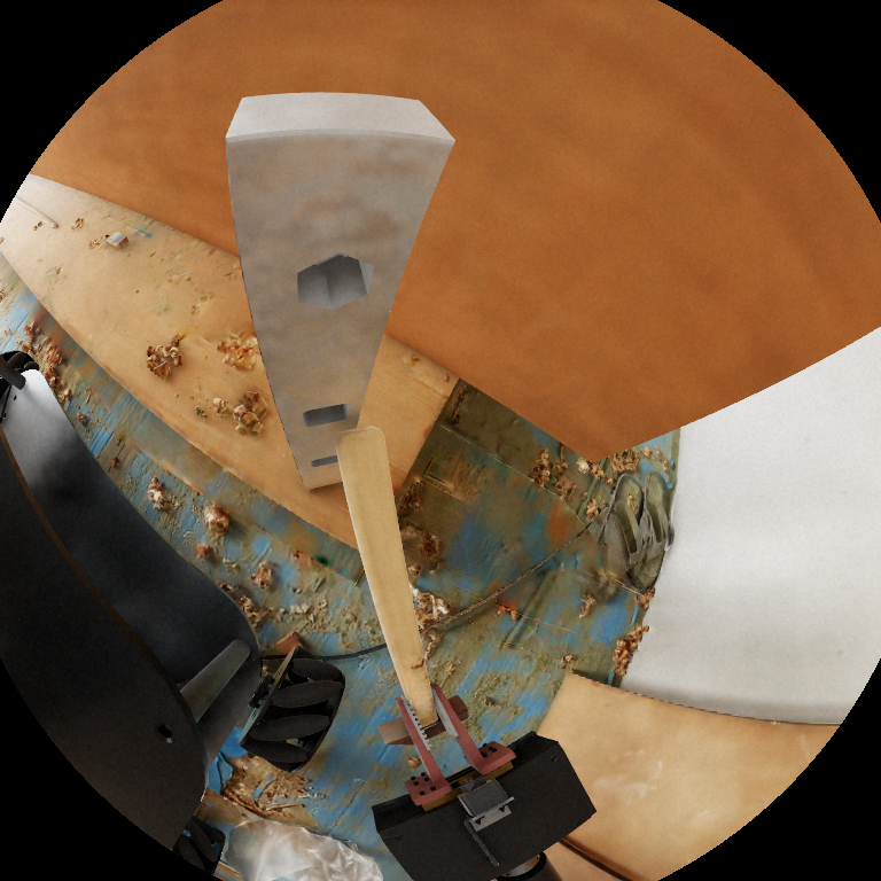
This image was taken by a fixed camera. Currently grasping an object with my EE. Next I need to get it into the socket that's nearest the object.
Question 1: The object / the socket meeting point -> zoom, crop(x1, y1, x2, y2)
crop(240, 350, 460, 570)
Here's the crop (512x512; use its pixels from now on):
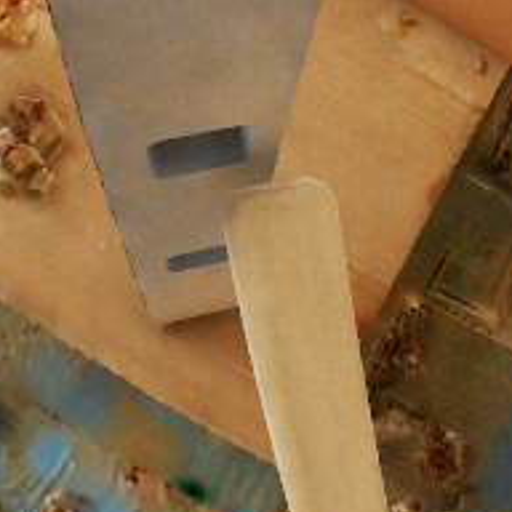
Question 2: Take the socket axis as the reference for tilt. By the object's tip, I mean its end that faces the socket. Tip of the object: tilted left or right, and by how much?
Right by 3°
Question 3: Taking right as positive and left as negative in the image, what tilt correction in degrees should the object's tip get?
-3°
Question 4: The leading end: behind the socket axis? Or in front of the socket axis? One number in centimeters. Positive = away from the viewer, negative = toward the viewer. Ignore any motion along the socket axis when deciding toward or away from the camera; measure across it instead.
0.2
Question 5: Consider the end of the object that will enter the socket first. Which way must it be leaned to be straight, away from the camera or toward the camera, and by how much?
Away from the camera, 28°
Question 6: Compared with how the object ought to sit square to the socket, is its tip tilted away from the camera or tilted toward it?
Toward it
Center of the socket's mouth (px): (201, 153)
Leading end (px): (273, 187)
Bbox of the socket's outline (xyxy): [144, 121, 259, 181]
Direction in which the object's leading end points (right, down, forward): [-0.11, -0.96, -0.24]
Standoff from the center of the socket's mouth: 0.9 cm
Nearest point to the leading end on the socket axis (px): (212, 199)
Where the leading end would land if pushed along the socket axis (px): (262, 141)
